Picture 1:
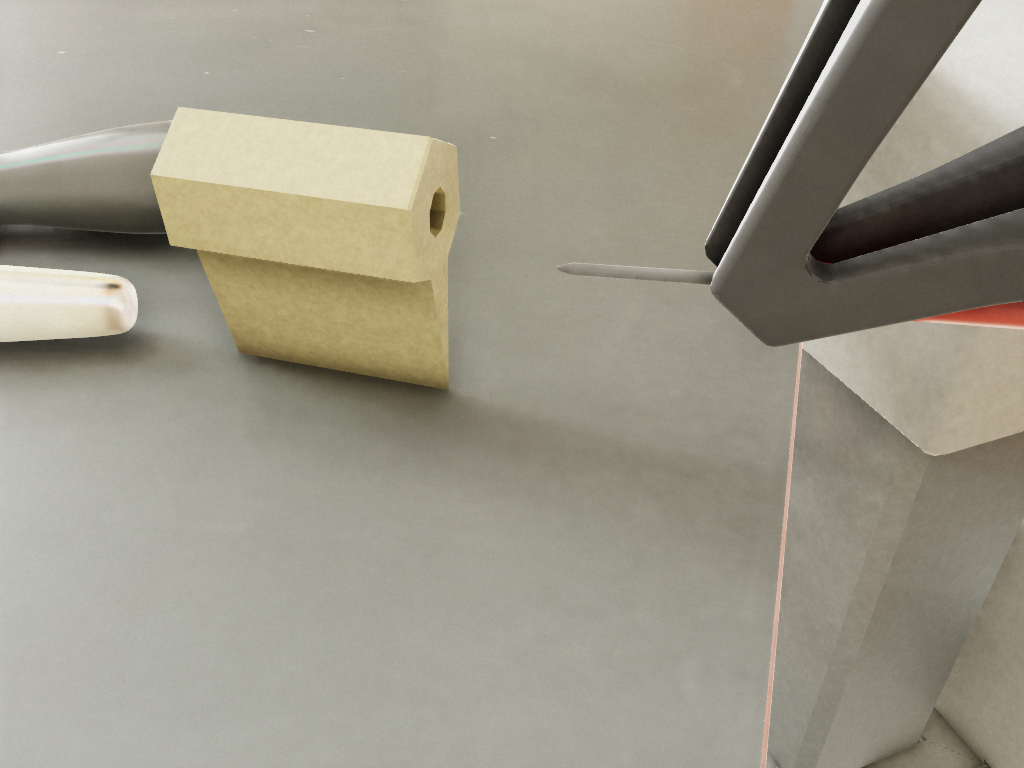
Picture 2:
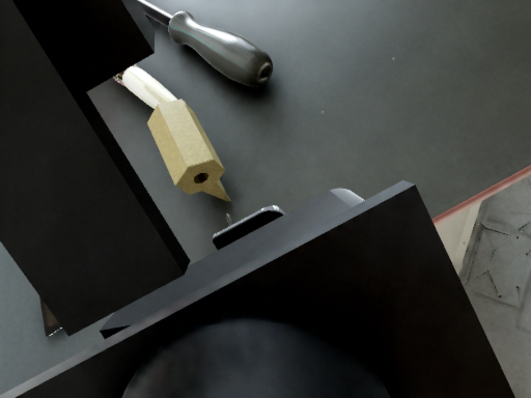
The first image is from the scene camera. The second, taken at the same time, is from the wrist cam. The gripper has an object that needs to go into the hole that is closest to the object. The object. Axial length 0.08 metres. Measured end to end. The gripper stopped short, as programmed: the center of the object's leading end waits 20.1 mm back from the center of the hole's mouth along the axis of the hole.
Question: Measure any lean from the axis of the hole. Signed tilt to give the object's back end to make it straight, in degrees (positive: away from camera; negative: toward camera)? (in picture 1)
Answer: +4°

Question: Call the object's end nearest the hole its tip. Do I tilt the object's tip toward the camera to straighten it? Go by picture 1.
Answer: Yes.

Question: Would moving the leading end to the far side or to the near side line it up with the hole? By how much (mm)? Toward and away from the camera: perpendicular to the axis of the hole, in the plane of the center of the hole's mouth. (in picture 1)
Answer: near side, 6 mm

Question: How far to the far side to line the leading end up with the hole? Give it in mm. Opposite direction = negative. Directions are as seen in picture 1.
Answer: -6

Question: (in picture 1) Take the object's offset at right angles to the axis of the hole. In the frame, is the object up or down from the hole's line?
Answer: It's down from the line in the frame.

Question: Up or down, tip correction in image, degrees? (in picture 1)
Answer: Up 4°

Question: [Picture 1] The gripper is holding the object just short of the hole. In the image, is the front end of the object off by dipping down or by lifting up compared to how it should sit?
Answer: down
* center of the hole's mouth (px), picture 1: [437, 212]
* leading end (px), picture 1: [557, 267]
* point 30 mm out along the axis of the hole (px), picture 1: [616, 236]
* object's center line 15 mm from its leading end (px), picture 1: [645, 273]
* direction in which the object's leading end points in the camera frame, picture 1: [-0.96, -0.10, 0.28]
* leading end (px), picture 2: [226, 213]
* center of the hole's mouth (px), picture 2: [201, 178]
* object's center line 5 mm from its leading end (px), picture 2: [230, 221]
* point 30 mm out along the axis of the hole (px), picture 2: [224, 226]
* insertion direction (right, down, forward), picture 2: [-0.44, -0.77, 0.45]
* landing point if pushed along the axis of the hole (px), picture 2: [211, 182]
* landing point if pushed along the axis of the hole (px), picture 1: [443, 251]

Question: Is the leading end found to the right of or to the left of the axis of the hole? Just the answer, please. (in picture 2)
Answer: right

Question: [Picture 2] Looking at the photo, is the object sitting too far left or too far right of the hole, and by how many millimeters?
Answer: Too far right, 4 mm
